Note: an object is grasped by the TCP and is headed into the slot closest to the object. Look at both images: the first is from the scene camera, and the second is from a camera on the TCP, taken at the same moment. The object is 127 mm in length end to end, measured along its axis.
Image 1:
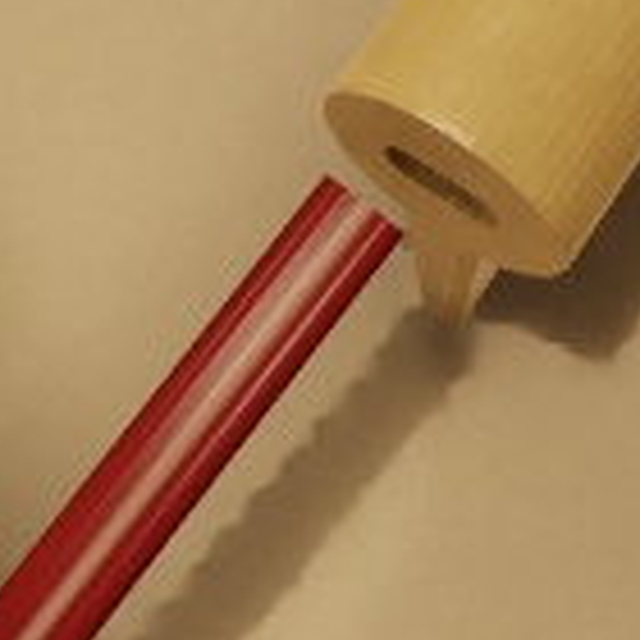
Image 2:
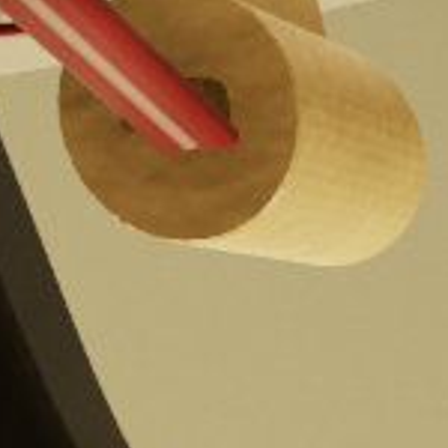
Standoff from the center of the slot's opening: 4.3 mm

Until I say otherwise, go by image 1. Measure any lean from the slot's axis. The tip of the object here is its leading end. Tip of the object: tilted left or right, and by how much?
Right by 2°

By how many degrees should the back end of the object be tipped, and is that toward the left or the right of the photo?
2°, toward the right.
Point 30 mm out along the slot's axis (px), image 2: (14, 60)

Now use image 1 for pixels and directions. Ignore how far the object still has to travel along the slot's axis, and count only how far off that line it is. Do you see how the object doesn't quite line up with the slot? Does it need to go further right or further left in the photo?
It needs to go further right.

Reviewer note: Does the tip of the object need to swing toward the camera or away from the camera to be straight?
The tip needs to swing 10° away from the camera.

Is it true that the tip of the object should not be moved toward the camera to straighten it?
Yes
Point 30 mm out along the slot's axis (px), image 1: (143, 605)
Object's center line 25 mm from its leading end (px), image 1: (98, 547)
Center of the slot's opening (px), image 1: (441, 186)
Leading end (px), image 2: (195, 137)
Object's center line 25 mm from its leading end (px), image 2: (82, 31)
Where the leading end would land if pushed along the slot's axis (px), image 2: (215, 143)
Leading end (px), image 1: (365, 204)
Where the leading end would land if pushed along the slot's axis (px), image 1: (405, 148)
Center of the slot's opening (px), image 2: (173, 108)

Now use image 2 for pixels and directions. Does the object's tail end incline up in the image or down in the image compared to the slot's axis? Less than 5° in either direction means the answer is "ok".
Up

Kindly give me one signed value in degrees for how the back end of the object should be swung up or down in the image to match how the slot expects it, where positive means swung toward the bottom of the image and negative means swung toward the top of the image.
+10°

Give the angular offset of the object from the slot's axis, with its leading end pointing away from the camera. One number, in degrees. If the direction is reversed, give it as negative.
0
